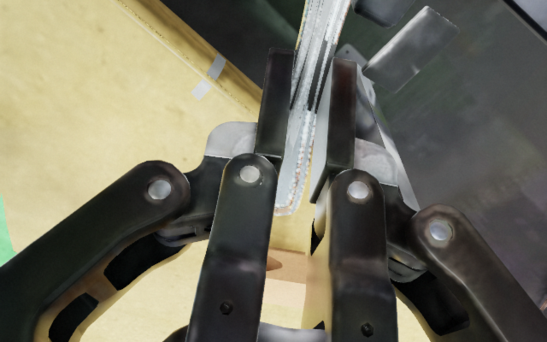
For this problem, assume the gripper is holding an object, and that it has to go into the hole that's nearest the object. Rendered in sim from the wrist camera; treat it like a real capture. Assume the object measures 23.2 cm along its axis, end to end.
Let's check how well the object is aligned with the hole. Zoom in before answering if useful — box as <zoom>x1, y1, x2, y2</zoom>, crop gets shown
<zoom>70, 62, 350, 342</zoom>
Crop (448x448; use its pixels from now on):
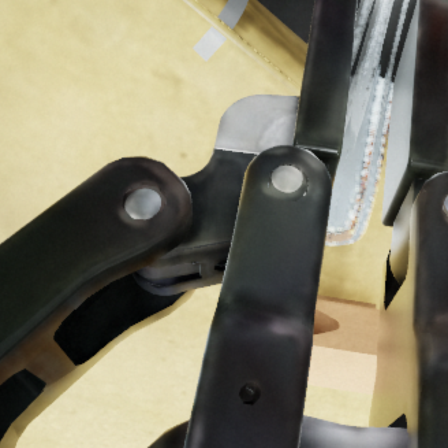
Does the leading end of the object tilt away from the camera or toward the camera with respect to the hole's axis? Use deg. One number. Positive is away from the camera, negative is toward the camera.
0
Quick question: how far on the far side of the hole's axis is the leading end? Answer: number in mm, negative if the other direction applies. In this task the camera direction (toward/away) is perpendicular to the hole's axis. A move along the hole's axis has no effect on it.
+7
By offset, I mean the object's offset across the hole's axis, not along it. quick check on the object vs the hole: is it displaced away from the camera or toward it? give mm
away from the camera, 7 mm
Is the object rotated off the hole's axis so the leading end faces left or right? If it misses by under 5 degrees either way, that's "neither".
neither
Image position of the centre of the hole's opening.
x=304, y=320
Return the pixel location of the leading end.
x=321, y=242
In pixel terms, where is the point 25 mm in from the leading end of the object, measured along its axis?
x=337, y=185
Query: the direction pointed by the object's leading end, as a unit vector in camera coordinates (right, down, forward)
[-0.15, 0.63, 0.76]
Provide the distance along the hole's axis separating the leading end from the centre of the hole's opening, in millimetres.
32
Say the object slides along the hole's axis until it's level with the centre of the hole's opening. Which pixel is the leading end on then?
x=306, y=299
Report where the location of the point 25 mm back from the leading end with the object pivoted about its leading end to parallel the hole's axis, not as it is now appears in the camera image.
x=337, y=185
